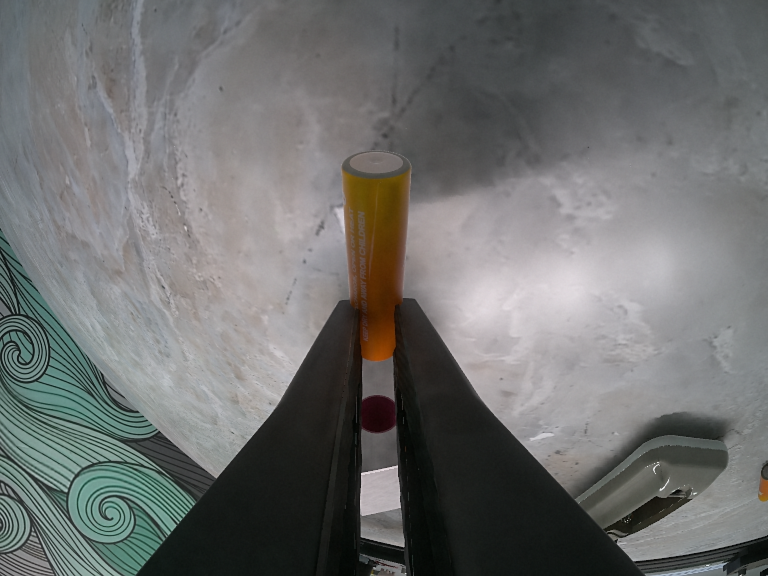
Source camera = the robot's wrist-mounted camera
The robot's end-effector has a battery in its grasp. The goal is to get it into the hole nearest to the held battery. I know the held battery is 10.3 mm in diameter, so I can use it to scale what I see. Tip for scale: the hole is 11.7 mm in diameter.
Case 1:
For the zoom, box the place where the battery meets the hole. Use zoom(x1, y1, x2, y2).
zoom(240, 190, 560, 510)
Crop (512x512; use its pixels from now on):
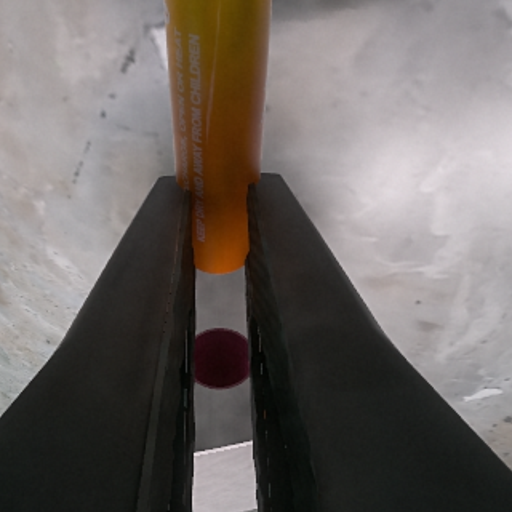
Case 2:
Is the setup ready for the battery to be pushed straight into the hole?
Not yet. Tilt the battery's tail end 4.5° to the far side, pivoting on its leading end. Move the battery 2.3 mm to the near side. Then guide it straight in.
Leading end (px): (218, 251)
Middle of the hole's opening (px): (219, 357)
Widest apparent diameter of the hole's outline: 67 px
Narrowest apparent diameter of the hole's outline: 57 px
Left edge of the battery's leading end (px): (182, 251)
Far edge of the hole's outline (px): (218, 330)
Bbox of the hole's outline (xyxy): [185, 330, 253, 387]
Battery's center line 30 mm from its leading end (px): (217, 78)
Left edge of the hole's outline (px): (185, 358)
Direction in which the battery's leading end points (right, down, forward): [-0.01, 0.72, 0.69]
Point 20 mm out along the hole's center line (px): (218, 289)
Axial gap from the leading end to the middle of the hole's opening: 26.0 mm
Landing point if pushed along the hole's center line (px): (219, 346)
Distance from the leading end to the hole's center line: 2.3 mm
